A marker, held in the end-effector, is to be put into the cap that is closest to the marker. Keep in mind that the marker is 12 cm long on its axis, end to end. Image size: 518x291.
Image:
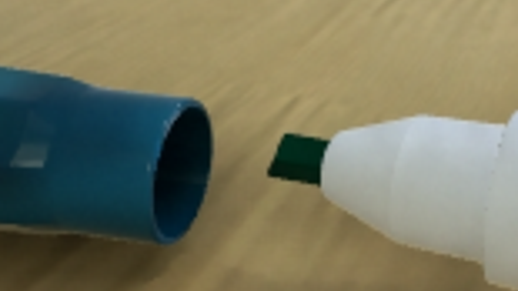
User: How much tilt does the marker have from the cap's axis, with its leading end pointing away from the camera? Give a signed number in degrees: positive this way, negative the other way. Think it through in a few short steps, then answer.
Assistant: If it were straight, the marker would be seen about 72° from end-on
It's seen about 64° from end-on
Its tail end leans 72 - 64 = 8° towards the camera, so its leading end points away from the camera
Final answer: 8
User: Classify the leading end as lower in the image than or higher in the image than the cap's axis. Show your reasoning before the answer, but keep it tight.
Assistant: Leading end at (266, 156), cap at (183, 171)
Gap along the axis ≈ 8.4 mm
Pushed straight in, it lands at (183, 146)
Its miss has a component of 24.7 px up in the image
Scale that way ≈ 10.27 px/mm
Offset = 24.7 / 10.27 = 2.4 mm
Final answer: higher
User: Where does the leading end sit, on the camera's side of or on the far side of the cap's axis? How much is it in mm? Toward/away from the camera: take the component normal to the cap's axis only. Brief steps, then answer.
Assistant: Leading end at (266, 156), cap at (183, 171)
Gap along the axis ≈ 8.4 mm
Pushed straight in, it lands at (183, 146)
Its miss has a component of 4.7 px towards the camera
Scale that way ≈ 4.09 px/mm
Offset = 4.7 / 4.09 = 1.1 mm
Final answer: camera's side, 1.1 mm
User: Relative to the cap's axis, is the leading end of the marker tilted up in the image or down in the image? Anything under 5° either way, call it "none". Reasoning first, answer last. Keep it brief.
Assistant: Leading end at (266, 156)
20 mm back along its center line: (460, 191)
If it were straight, that would be at (467, 181)
The difference has a component of 11.0 px down in the image
At about 10.72 px/mm, that's 11.0 / 10.72 = 1.0 mm
Its tail end leans asin(1.0 / 20) = 3° that way, so its leading end points up in the image
Final answer: none
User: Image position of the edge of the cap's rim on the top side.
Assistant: (196, 106)
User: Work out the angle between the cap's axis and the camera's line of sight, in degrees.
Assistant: 67°
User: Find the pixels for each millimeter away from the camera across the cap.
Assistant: 4.1
